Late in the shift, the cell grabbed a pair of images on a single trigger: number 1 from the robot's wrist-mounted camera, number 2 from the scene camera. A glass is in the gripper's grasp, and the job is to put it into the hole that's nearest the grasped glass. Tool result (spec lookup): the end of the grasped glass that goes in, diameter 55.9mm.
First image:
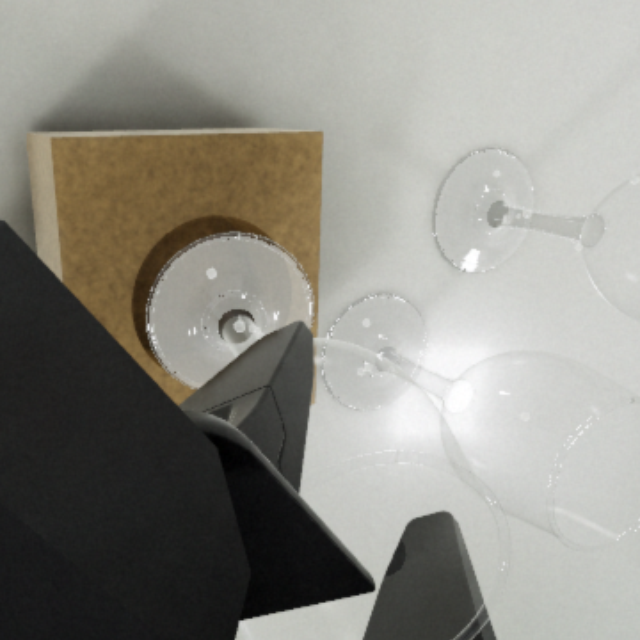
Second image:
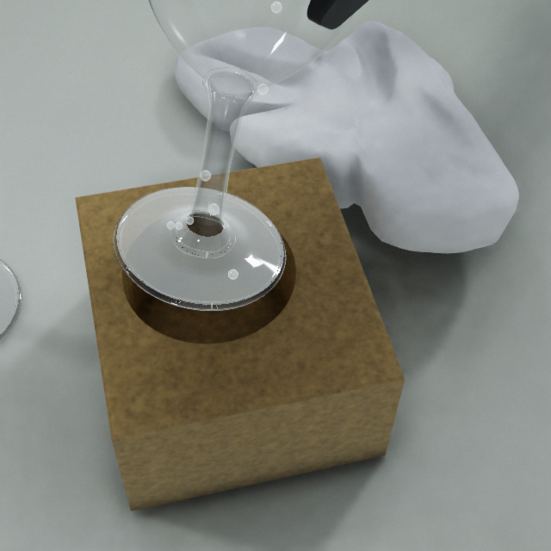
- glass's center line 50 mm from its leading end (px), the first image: (261, 376)

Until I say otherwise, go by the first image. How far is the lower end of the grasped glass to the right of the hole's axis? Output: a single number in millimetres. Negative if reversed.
2.1
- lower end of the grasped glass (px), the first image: (230, 315)
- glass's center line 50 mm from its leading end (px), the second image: (224, 123)

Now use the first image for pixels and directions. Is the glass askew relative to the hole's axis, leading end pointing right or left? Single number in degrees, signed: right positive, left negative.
12

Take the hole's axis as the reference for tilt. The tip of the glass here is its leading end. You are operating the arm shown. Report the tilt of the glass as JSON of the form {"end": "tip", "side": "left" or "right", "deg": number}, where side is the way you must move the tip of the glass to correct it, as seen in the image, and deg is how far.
{"end": "tip", "side": "left", "deg": 12}
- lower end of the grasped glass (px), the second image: (200, 248)
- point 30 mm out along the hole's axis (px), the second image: (205, 210)
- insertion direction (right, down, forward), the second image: [-0.02, 0.61, 0.80]

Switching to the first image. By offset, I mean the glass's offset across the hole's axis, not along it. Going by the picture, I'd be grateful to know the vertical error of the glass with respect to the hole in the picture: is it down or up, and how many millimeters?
Down, 2.7 mm
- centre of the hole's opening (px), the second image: (209, 270)
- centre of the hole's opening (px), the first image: (214, 302)
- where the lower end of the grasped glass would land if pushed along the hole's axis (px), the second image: (201, 265)
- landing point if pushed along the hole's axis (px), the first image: (220, 309)
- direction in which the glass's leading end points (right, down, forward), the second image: [-0.20, 0.69, 0.69]

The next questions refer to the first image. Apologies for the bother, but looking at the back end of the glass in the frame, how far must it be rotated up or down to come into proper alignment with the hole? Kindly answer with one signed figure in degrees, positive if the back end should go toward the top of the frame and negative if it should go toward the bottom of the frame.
+5°
